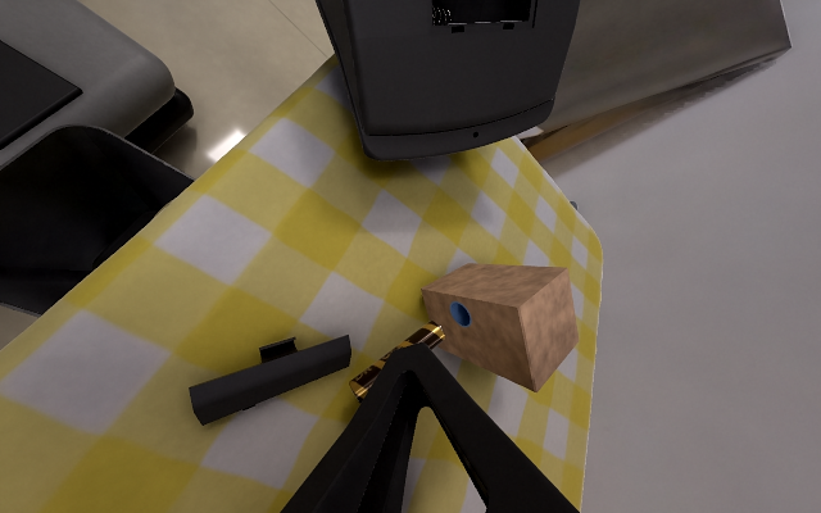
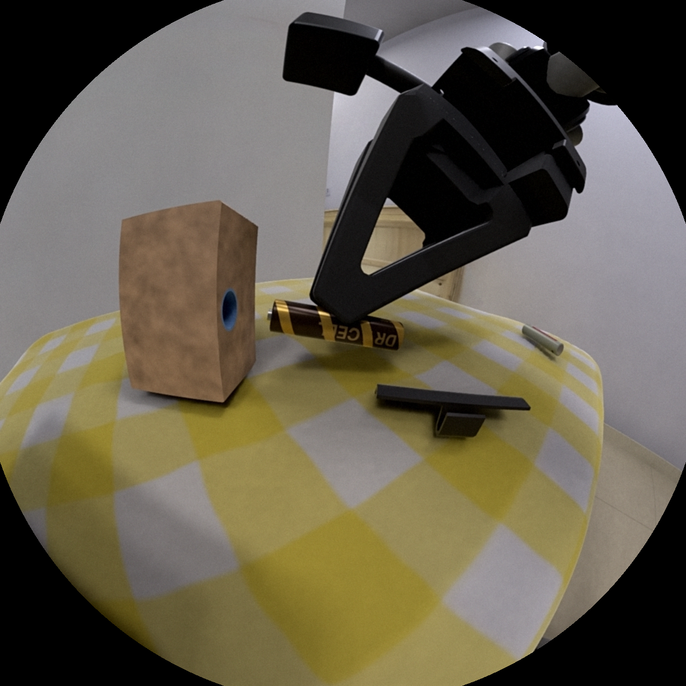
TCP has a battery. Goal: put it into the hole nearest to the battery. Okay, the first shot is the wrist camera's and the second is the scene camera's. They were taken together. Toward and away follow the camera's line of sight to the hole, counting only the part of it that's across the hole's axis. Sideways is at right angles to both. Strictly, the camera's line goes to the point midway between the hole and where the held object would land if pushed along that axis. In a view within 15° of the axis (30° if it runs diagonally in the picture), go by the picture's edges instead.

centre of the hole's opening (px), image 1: (460, 314)
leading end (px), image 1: (440, 327)
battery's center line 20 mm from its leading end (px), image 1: (404, 355)
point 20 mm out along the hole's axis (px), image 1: (429, 335)
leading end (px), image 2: (268, 314)
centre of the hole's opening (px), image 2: (229, 309)
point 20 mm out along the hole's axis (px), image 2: (291, 311)
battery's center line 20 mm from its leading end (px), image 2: (330, 324)
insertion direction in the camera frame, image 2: [-1.00, -0.05, -0.06]
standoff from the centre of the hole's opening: 12.6 mm
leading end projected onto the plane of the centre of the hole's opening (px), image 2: (231, 313)
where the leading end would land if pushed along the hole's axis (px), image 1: (458, 315)
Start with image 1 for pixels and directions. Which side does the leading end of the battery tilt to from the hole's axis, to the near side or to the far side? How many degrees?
near side, 13°
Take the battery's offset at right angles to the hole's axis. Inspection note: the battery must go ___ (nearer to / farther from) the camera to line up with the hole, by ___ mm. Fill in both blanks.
Nearer to, 1.6 mm
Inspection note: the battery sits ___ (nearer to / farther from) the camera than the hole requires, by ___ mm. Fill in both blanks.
Farther from, 1.6 mm
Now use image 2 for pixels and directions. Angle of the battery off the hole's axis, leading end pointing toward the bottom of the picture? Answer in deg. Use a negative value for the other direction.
-7
